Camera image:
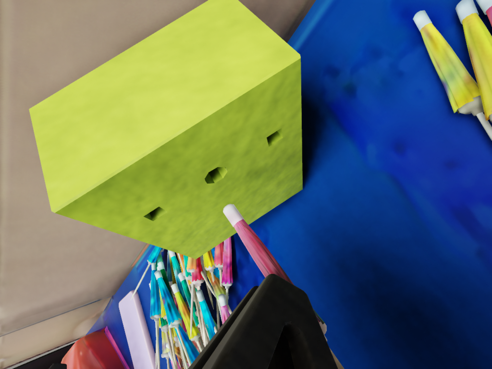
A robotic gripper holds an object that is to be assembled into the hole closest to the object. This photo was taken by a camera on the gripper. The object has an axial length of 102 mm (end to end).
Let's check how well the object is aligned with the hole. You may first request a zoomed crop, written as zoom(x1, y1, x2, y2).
zoom(150, 150, 280, 280)
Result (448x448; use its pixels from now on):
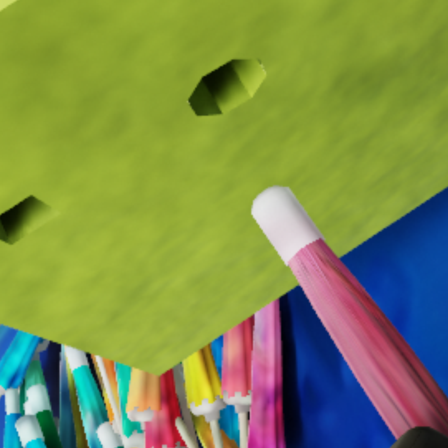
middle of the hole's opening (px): (227, 87)
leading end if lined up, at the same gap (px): (271, 157)
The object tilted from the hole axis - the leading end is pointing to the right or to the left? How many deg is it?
3° left
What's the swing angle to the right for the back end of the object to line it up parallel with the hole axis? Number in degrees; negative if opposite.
-3
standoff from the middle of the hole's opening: 10.2 mm
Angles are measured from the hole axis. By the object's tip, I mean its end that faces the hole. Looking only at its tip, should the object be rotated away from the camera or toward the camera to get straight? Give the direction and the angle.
Away from the camera, 5°
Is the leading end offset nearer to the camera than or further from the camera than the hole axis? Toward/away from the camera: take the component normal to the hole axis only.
further
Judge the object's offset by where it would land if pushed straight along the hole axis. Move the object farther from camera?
No
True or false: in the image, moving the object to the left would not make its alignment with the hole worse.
False
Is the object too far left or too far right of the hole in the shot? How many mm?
Left, 2.6 mm
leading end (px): (265, 193)
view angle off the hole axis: 59°
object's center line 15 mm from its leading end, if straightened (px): (332, 305)
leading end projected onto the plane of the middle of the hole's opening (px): (224, 126)
